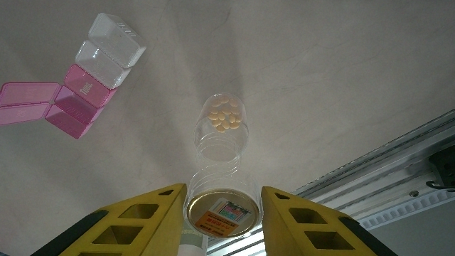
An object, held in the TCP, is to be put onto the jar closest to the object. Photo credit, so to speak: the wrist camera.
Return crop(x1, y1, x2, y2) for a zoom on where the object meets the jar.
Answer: crop(150, 100, 290, 240)
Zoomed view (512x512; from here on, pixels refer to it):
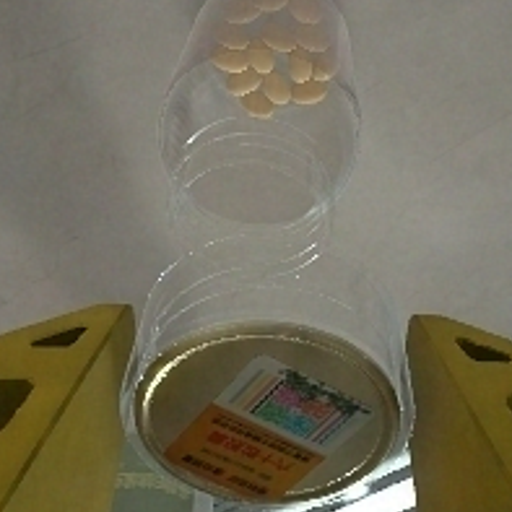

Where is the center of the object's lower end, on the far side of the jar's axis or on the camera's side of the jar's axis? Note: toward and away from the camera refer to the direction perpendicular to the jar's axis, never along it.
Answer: camera's side

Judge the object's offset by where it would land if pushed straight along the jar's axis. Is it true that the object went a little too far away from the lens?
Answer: No

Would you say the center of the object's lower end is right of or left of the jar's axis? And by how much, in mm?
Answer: right, 6 mm
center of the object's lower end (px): [271, 335]
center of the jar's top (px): [248, 226]
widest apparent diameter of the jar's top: 168 px
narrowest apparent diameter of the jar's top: 132 px
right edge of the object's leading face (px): [399, 346]
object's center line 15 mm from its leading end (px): [265, 424]
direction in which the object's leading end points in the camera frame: [0.03, -0.45, 0.89]
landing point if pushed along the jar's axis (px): [279, 206]
